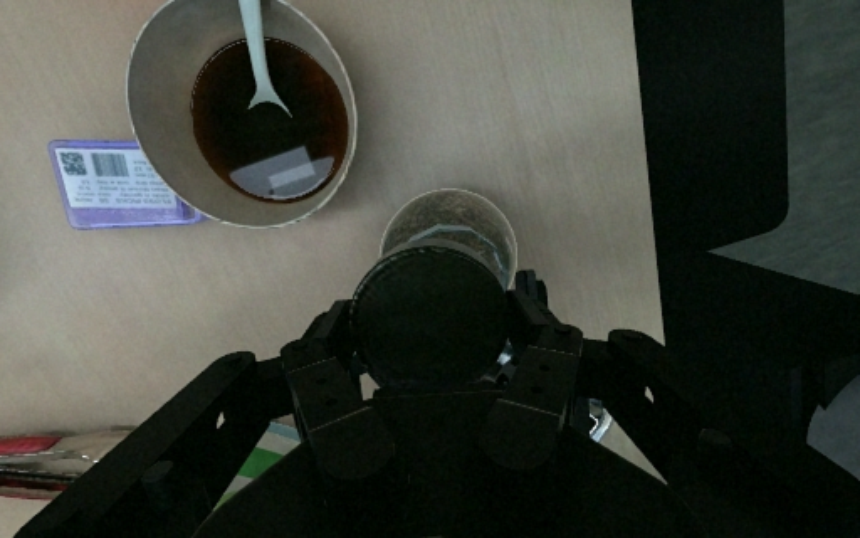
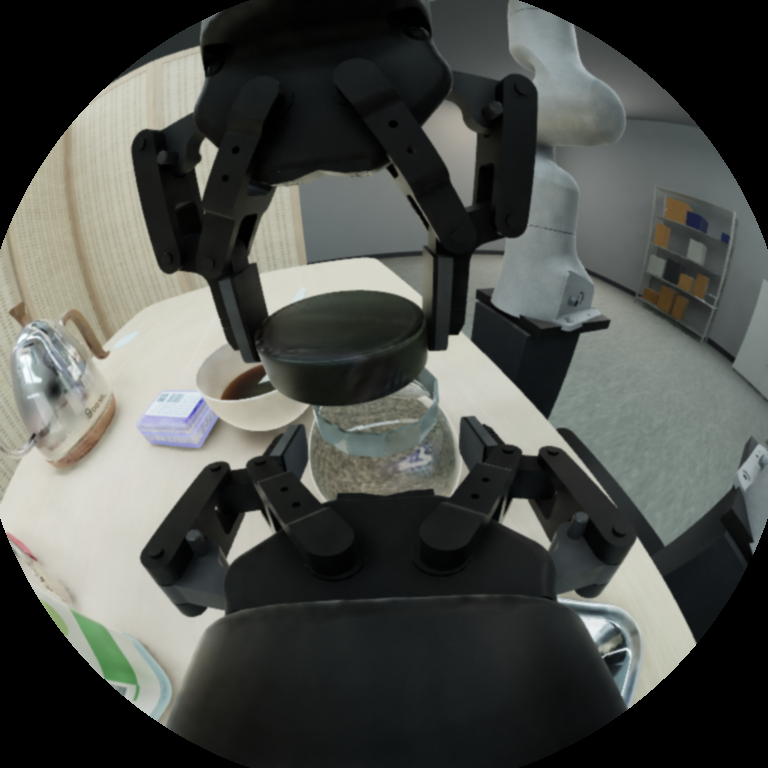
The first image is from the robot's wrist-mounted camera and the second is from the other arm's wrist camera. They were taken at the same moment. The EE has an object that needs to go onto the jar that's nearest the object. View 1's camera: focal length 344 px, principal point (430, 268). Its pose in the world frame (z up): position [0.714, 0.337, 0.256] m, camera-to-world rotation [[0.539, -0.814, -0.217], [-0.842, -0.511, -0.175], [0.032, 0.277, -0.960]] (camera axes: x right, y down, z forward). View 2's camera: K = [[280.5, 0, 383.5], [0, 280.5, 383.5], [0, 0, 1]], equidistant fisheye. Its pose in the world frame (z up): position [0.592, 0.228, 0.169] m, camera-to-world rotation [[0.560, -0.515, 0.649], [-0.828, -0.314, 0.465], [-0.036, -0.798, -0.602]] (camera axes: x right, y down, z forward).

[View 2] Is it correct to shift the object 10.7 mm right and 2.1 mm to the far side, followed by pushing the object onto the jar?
Yes. It's already straight, so go ahead.

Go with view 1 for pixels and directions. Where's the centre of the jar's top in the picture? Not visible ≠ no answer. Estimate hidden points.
(449, 287)

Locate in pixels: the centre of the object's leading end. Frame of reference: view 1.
(431, 310)

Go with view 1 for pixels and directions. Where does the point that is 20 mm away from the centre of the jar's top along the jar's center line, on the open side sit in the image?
(453, 301)

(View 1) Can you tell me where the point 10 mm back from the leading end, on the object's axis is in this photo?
(432, 319)

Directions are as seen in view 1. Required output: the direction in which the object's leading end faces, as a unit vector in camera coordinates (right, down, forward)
[-0.03, -0.28, 0.96]

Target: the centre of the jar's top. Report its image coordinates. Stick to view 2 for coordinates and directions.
(374, 387)

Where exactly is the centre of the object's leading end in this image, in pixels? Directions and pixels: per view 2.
(346, 353)

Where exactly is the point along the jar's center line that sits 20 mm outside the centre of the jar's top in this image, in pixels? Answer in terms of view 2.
(371, 350)

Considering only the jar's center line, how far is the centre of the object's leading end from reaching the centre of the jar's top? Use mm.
20.8 mm

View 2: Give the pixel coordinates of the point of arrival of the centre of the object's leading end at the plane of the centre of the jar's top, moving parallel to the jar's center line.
(351, 392)

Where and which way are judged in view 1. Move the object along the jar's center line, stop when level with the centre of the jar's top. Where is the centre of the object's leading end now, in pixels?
(430, 294)
